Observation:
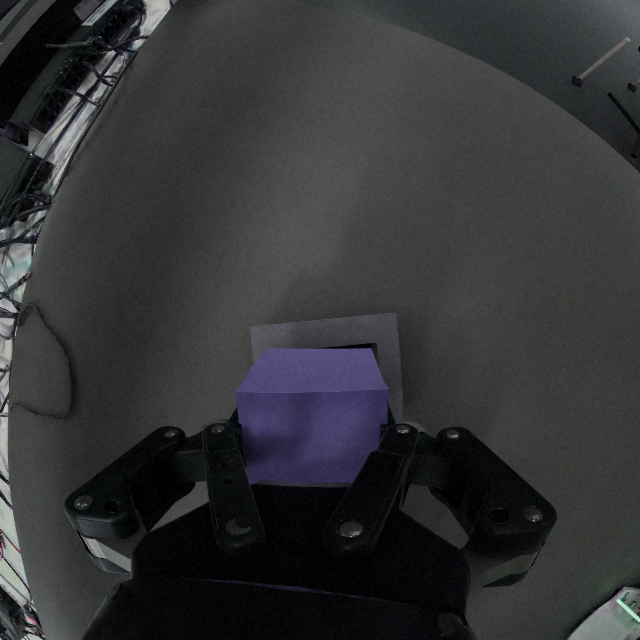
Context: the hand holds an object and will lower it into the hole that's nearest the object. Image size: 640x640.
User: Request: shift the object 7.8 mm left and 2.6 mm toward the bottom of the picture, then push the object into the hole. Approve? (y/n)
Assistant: No. That move goes the wrong way. Swing the object's tail end 9 degrees toward the top of the picture, pivoting on its leading end. Turn it 5 degrees counterclockwise, as seen from its tail end. Shift the object 7.8 mm right and 2.6 mm toward the bottom of the picture. Then push it straight in.

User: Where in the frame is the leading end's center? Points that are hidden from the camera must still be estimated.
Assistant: [319, 395]

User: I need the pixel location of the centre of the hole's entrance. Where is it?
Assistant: [333, 393]

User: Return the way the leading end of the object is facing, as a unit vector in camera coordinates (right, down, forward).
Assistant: [0.05, -0.17, 0.98]

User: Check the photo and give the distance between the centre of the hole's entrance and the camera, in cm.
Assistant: 20.9 cm

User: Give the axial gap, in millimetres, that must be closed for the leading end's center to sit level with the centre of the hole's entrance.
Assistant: Unclear when looking along the axis: about 5 to 27 mm. A look from the side would settle it.

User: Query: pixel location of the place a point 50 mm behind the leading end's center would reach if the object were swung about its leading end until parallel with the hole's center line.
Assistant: [315, 423]

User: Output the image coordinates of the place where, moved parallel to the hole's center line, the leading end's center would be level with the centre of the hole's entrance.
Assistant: [321, 389]
